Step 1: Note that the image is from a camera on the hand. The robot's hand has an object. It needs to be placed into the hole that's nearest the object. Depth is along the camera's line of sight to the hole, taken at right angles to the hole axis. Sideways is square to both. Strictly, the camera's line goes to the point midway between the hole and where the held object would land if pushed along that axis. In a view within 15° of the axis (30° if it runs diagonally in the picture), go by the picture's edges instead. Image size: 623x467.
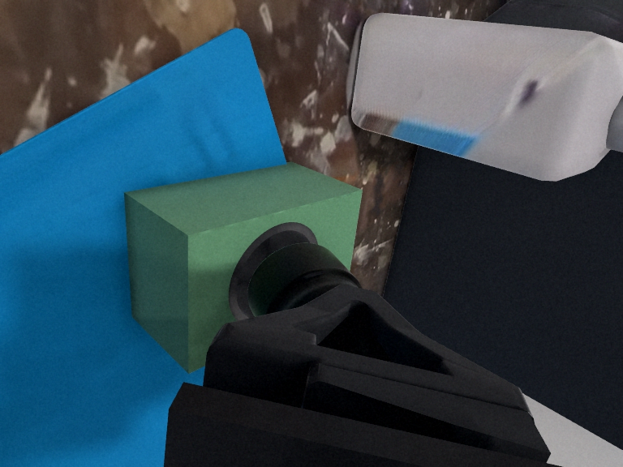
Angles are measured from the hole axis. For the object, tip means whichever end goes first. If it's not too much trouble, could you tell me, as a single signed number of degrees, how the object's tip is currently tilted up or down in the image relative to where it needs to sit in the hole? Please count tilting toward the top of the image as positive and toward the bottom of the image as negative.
+14°
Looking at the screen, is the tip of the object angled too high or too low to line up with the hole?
Too high
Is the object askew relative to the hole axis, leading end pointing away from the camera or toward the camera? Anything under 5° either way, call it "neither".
Away
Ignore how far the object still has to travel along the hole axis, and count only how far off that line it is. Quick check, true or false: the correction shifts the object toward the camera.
False
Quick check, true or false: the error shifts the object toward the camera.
True
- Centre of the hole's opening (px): (277, 275)
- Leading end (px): (295, 284)
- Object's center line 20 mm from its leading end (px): (313, 310)
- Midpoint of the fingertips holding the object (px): (348, 341)
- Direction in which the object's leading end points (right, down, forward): [-0.40, -0.44, 0.80]
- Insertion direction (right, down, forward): [-0.70, -0.36, 0.61]
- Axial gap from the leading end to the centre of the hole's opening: 14 mm
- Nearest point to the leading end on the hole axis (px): (298, 289)
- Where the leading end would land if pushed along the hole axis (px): (274, 271)
